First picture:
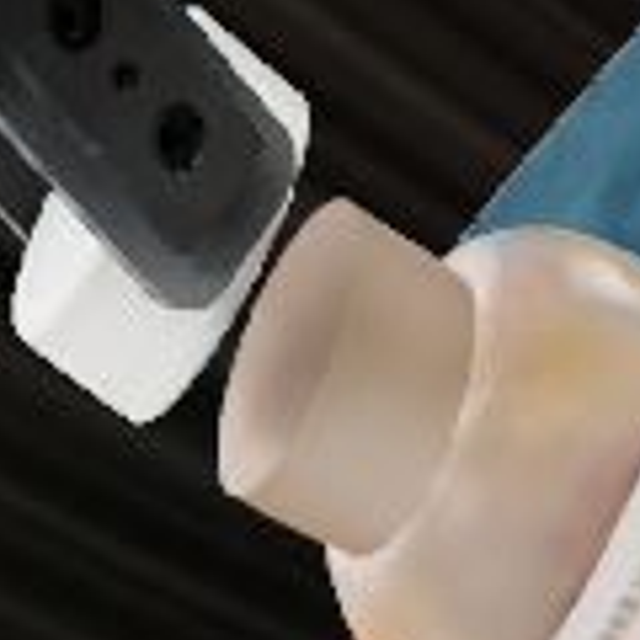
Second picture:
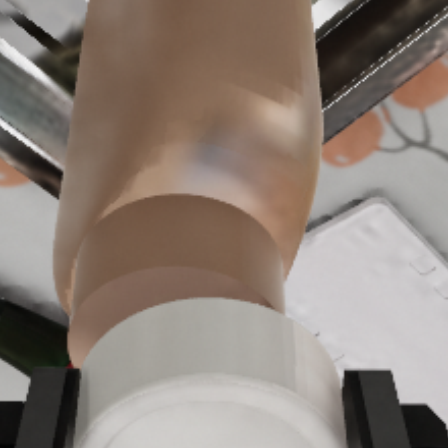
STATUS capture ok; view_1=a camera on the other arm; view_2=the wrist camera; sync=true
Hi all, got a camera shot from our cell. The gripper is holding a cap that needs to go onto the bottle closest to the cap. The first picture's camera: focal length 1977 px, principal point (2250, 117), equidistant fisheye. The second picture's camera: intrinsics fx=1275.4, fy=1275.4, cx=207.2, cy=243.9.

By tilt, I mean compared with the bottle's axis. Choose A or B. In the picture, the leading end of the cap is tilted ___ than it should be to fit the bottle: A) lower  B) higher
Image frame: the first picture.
A
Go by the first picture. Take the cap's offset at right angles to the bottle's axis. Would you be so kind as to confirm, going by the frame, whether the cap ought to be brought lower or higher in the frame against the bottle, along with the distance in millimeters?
Lower, 4.3 mm
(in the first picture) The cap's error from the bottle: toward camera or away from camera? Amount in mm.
Toward camera, 4.7 mm.
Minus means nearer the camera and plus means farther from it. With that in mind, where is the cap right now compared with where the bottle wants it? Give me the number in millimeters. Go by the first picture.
-4.7 mm
